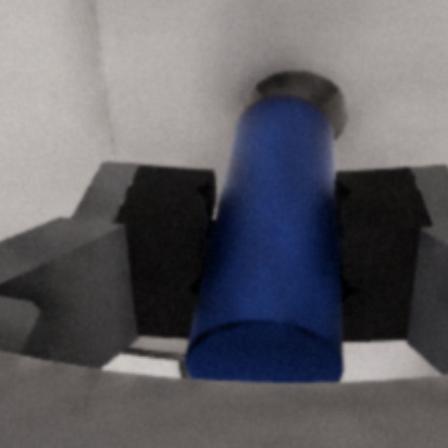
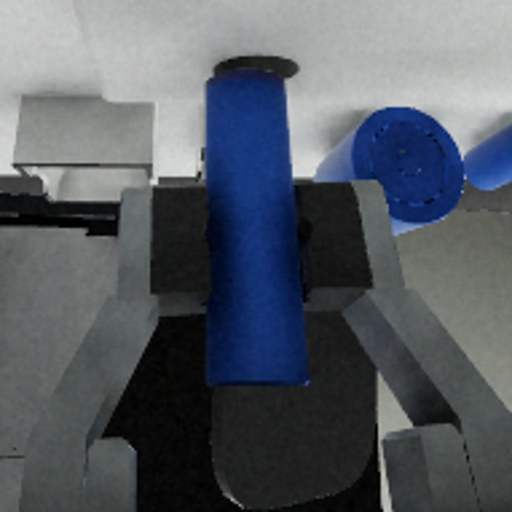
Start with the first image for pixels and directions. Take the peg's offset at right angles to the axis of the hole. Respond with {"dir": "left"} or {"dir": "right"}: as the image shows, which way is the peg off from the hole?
{"dir": "left"}

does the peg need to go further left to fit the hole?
no

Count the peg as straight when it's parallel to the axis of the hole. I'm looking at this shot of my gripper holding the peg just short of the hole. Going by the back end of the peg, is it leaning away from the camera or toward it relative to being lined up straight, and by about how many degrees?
Toward the camera, 5°

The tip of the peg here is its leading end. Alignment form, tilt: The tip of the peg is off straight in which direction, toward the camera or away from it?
The tip is off straight by 5° away from the camera.

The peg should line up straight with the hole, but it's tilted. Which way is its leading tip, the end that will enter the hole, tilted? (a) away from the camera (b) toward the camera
a

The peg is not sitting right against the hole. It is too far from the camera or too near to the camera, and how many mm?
Too far from the camera, by 3.4 mm.

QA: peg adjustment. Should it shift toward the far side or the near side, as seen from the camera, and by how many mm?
Near side, 3.4 mm
